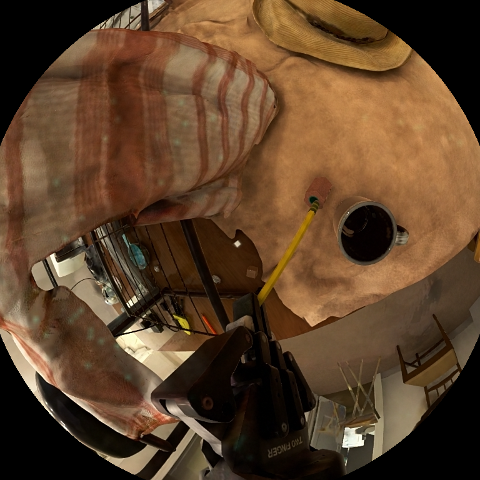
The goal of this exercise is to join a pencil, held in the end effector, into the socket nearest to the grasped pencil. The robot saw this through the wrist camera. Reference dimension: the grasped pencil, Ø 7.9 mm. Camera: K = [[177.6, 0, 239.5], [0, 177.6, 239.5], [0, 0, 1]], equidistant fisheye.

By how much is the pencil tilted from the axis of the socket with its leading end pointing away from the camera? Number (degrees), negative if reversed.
-8

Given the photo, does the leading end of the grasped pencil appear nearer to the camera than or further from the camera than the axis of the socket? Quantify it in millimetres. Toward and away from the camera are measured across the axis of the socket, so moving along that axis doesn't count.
9.4 mm nearer

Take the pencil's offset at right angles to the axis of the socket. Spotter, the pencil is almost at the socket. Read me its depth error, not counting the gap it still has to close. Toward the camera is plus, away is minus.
+9.4 mm

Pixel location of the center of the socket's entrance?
(313, 200)

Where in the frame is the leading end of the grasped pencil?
(317, 201)

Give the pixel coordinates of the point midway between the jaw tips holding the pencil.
(248, 302)

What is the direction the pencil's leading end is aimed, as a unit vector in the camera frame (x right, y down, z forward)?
[0.57, -0.76, 0.32]

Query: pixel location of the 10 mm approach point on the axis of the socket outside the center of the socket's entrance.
(311, 205)

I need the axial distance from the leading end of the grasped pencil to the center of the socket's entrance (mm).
9.8

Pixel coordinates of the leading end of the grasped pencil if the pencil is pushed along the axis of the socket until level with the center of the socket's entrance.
(320, 197)

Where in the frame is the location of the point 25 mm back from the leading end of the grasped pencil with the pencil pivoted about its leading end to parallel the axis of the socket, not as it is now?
(310, 215)
